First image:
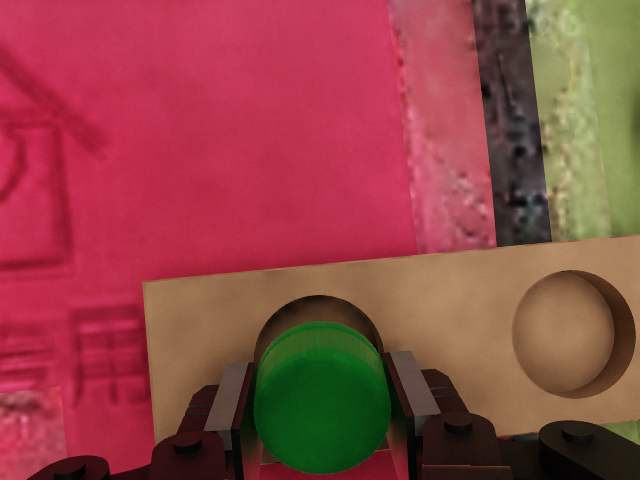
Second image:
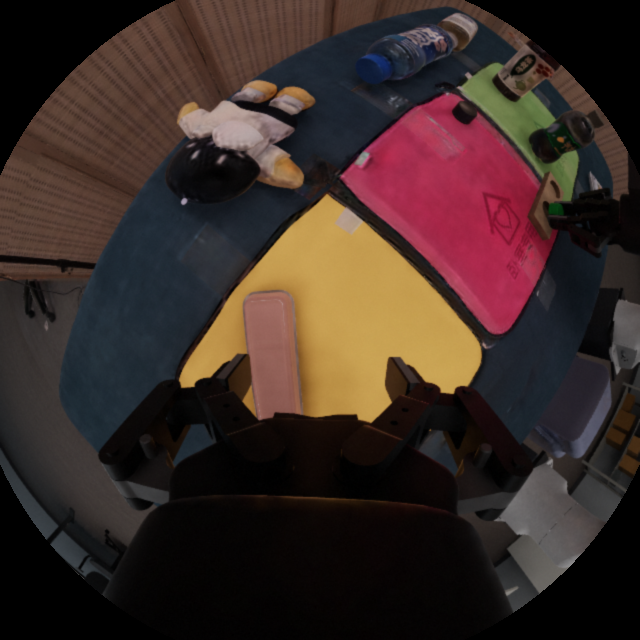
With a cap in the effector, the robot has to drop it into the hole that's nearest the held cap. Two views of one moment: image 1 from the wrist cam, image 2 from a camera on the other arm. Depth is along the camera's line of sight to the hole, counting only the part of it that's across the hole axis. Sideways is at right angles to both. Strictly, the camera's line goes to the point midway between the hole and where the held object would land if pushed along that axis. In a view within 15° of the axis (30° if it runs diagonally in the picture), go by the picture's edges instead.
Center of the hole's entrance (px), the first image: [319, 361]
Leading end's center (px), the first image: [320, 379]
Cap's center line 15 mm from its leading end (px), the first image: [322, 411]
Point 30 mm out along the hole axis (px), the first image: [329, 378]
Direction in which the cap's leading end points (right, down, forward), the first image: [-0.02, -0.25, 0.97]
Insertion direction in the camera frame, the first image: [-0.07, 0.07, 1.00]
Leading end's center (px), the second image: [551, 212]
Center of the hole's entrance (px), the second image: [548, 210]
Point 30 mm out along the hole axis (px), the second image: [562, 206]
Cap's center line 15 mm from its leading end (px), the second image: [559, 213]
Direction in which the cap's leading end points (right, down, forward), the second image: [-0.23, -0.35, 0.91]
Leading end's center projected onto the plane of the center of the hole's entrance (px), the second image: [549, 212]
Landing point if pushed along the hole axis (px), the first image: [319, 376]
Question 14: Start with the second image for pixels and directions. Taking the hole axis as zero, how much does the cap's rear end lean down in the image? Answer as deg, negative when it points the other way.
17.7
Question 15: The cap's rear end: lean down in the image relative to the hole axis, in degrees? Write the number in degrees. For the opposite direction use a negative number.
17.7
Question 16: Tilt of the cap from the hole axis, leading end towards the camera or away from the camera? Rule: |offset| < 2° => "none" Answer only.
Towards
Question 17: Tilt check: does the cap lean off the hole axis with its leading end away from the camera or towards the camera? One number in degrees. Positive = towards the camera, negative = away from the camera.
5.3
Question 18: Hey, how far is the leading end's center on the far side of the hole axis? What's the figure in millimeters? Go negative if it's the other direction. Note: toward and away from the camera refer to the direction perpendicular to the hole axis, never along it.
1.4
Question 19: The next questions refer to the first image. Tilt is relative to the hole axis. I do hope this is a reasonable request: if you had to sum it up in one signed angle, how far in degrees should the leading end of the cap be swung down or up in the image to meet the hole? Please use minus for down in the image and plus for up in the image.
-18.3°
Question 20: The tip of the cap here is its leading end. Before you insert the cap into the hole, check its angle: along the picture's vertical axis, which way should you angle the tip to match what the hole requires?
Down
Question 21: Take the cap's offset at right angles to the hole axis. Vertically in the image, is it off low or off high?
Low
